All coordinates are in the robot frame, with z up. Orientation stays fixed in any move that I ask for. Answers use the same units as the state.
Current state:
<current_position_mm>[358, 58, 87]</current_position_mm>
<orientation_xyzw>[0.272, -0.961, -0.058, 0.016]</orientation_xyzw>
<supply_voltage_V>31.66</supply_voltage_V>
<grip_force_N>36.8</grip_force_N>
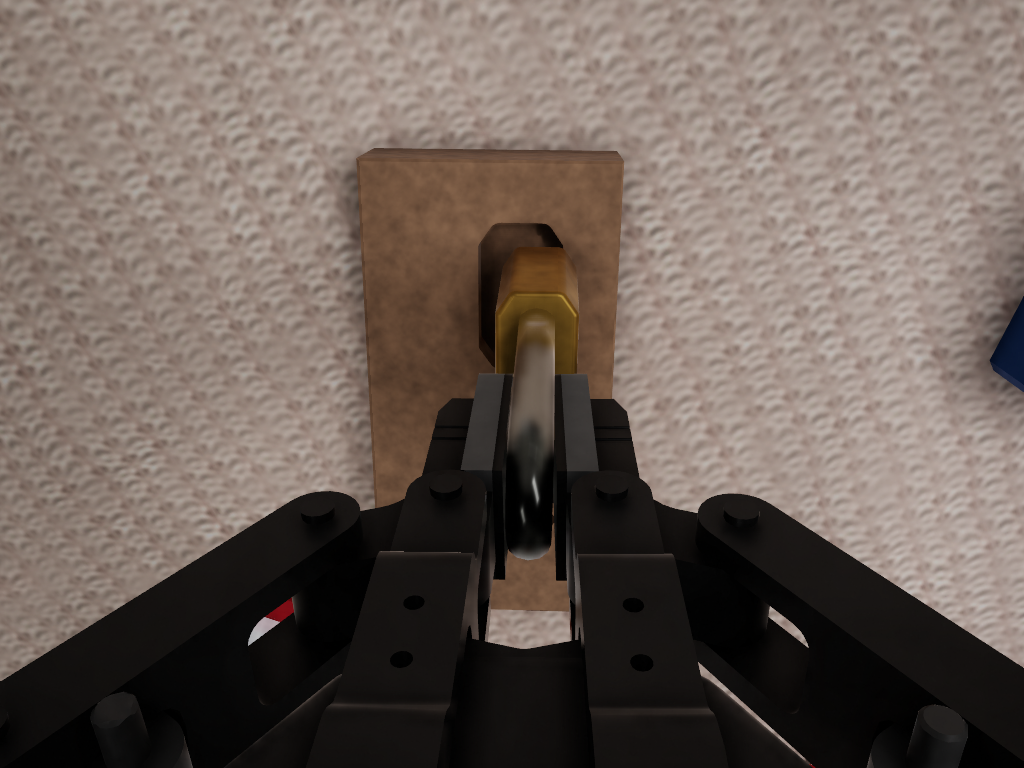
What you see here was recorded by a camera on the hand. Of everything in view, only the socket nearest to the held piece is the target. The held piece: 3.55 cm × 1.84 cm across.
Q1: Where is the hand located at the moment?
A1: [358, 58, 87]

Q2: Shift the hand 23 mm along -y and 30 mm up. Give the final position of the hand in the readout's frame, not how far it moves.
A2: [358, 35, 117]

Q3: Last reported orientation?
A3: [0.272, -0.961, -0.058, 0.016]
